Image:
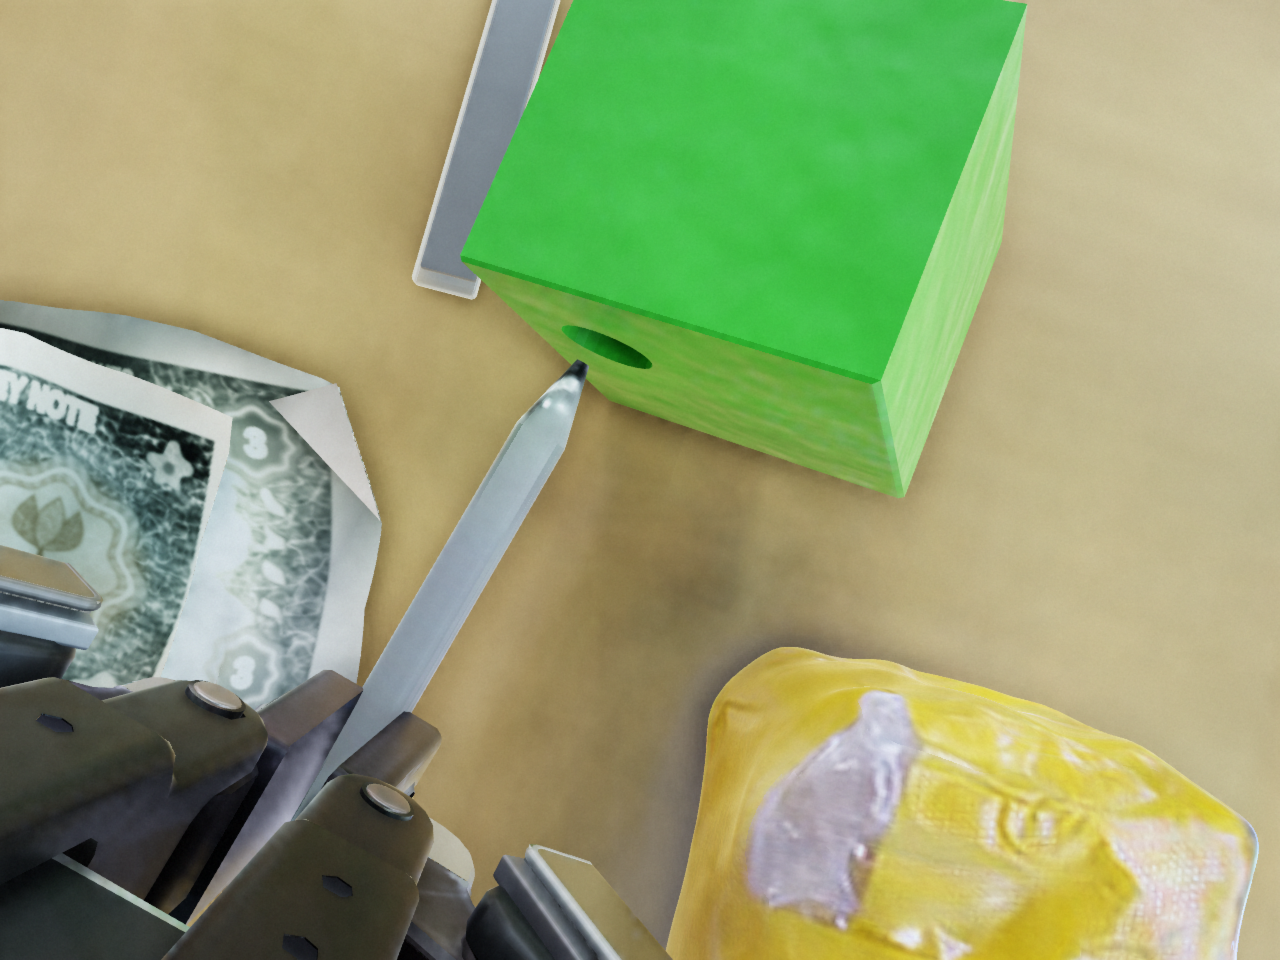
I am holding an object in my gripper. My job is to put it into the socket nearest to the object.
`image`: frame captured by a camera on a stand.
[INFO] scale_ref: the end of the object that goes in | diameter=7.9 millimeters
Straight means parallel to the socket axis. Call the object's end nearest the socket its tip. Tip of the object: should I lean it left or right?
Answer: Left.

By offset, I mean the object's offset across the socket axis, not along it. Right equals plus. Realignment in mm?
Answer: 2.3 mm

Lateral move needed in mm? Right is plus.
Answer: 2.3 mm

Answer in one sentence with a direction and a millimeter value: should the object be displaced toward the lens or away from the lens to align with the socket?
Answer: It should be displaced 2.8 mm toward the lens.

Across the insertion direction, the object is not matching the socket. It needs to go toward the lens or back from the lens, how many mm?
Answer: Toward the lens, 2.8 mm.

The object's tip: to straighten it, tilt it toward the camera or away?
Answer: Away, by 4.8°.

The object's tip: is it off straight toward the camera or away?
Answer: Toward, by 4.8°.
